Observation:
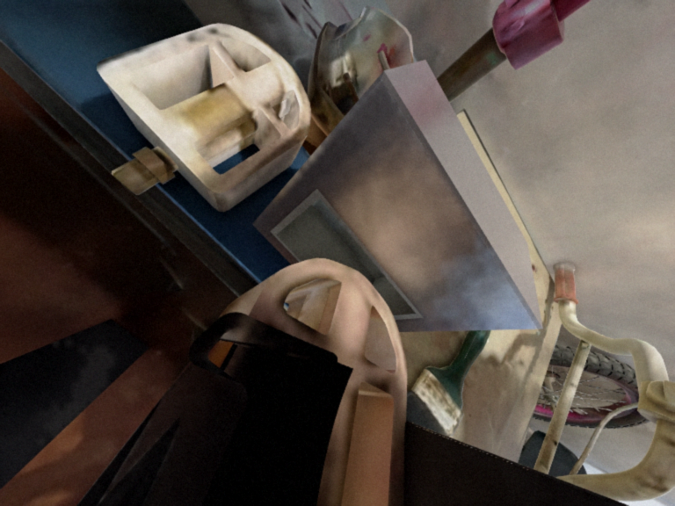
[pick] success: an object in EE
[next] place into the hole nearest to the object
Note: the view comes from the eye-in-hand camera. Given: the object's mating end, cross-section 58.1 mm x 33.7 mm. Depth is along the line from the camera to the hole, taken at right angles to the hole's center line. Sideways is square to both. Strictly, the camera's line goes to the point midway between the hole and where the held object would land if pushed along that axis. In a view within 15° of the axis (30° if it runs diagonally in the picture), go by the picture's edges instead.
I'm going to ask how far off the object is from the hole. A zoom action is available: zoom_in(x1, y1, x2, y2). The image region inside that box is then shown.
zoom_in(200, 70, 470, 340)
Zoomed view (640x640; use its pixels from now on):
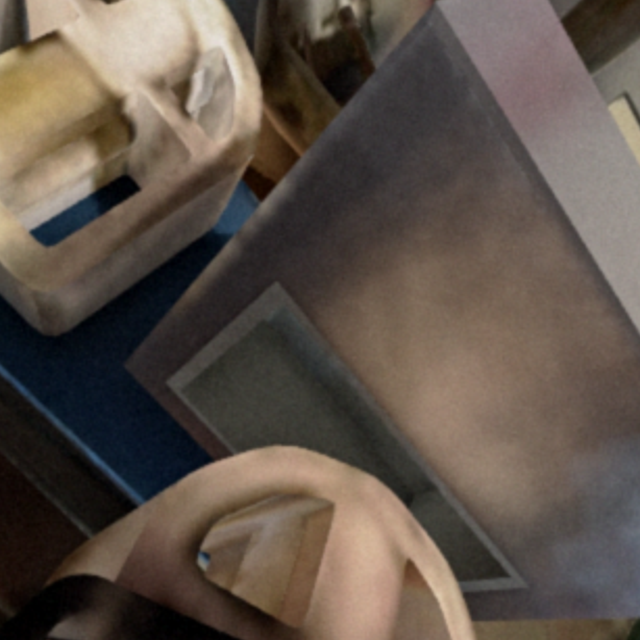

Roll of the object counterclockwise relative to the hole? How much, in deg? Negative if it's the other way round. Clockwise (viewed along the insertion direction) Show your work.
Across its leading end, its midline runs from [271, 483] to [350, 539]
Matched to the hole, that would run from [271, 483] to [350, 539]
So it's rolled about 0°
=> 0

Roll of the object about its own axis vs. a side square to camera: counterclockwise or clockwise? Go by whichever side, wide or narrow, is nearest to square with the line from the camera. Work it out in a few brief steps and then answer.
Across its leading end, its midline runs from [271, 483] to [350, 539]
Square to the camera, that would run from [261, 496] to [364, 528]
So it's rolled about 32° clockwise
=> clockwise

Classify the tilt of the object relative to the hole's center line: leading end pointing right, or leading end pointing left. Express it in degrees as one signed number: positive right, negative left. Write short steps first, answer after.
Leading end at [312, 512]
20 mm back along its center line: [278, 623]
If it were straight, that would be at [249, 609]
The difference has a component of 32.3 px right
At about 6.72 px/mm, that's 32.3 / 6.72 = 4.8 mm
Its back end leans asin(4.8 / 20) = 14° that way, so its leading end points left
=> -14

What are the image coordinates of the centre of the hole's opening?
[335, 478]

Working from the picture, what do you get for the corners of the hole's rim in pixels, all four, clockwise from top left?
[179, 390], [283, 302], [511, 577], [369, 590]

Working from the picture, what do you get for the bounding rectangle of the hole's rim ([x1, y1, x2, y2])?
[179, 302, 511, 590]

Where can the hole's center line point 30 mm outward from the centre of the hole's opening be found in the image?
[247, 614]

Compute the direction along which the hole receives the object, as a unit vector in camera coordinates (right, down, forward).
[0.46, -0.62, 0.64]

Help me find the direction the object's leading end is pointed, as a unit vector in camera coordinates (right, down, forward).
[0.24, -0.73, 0.64]

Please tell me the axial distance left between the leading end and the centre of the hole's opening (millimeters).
9.3

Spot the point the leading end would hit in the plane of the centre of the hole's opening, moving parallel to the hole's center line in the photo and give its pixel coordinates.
[336, 476]
